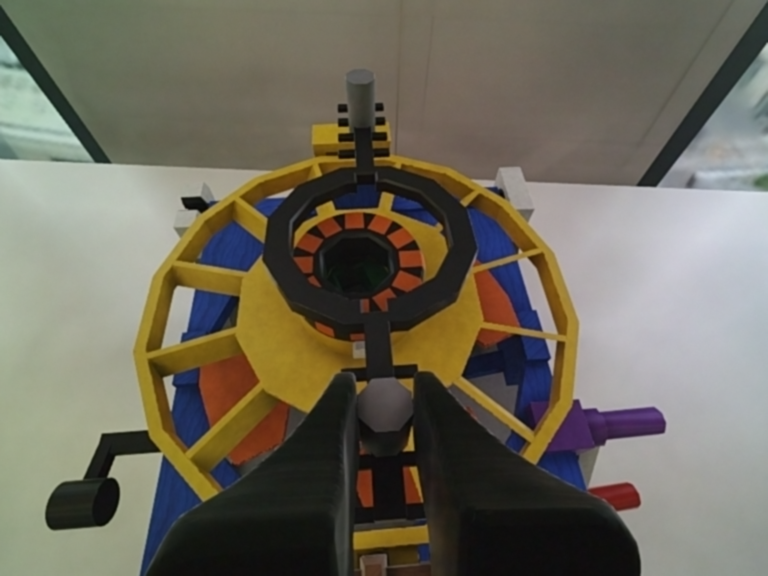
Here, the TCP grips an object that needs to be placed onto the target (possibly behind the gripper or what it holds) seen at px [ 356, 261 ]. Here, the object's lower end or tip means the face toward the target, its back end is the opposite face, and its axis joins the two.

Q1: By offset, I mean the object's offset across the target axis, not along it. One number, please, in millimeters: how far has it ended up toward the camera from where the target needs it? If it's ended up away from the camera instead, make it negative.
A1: +1.9 mm

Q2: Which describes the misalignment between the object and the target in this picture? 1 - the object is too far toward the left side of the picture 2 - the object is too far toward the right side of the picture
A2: 2

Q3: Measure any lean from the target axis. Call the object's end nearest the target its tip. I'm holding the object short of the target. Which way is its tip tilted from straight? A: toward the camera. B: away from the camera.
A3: A

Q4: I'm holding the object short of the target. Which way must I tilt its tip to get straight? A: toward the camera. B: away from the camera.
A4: B

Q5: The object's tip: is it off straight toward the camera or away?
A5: Toward, by 3.8°.
